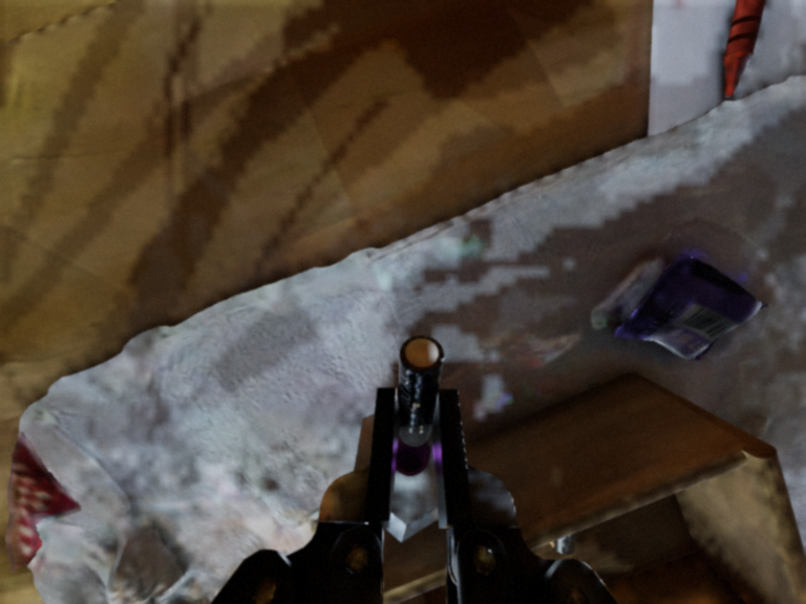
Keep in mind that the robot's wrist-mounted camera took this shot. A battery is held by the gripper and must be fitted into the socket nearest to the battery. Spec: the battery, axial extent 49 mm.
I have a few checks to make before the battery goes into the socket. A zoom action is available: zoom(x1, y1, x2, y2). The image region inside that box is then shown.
zoom(310, 350, 500, 540)
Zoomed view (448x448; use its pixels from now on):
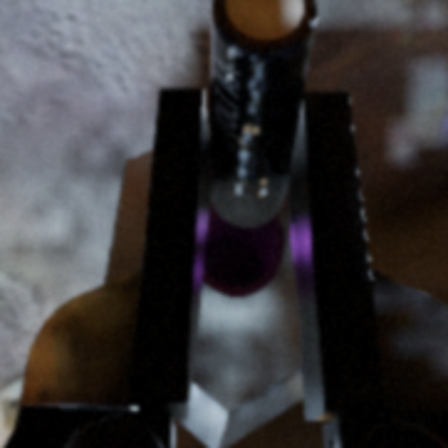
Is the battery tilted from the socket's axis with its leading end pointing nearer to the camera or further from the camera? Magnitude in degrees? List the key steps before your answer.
If it were straight, the battery would be seen about 25° from end-on
It's seen about 24° from end-on
Its tail end leans 25 - 24 = 1° nearer to the camera, so its leading end points further from the camera
Answer: further, 1°
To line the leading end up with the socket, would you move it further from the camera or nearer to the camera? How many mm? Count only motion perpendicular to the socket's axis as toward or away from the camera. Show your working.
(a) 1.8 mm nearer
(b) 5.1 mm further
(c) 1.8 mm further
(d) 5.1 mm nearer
Leading end at (246, 189), socket at (235, 238)
Gap along the axis ≈ 16.5 mm
Pushed straight in, it lands at (238, 229)
Its miss has a component of 9.8 px further from the camera
Scale that way ≈ 5.57 px/mm
Offset = 9.8 / 5.57 = 1.8 mm
Answer: a
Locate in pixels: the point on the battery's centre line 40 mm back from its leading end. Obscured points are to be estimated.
(270, 53)
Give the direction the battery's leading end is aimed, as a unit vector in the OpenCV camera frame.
[-0.05, 0.75, 0.66]
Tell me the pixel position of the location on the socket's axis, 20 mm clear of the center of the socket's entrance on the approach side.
(245, 189)
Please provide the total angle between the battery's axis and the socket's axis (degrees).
1°
